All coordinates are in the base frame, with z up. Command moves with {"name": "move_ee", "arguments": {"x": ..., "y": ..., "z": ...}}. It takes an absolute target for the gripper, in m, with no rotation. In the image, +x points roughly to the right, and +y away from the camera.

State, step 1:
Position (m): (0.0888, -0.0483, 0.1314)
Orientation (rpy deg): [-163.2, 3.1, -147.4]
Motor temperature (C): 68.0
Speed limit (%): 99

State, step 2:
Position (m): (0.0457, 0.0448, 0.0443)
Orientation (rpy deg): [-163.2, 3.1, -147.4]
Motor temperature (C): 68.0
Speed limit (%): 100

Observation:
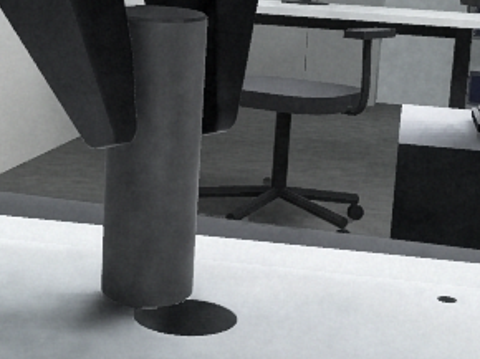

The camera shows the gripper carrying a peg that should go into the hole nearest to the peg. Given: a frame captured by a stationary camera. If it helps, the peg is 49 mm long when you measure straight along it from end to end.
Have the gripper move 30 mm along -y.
{"name": "move_ee", "arguments": {"x": 0.0457, "y": 0.0148, "z": 0.0443}}
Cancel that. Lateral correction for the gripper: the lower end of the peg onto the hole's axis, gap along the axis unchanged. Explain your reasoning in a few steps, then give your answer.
Now at (0.0457, 0.0448, 0.0443)
Move by (0.0066, -0.0081, 0.0000)
x: 0.0457 + 0.0066 = 0.0523
y: 0.0448 - 0.0081 = 0.0367
z: 0.0443 + 0.0000 = 0.0443
=> {"name": "move_ee", "arguments": {"x": 0.0523, "y": 0.0367, "z": 0.0443}}
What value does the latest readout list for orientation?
[-163.2, 3.1, -147.4]
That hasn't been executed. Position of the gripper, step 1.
(0.0888, -0.0483, 0.1314)
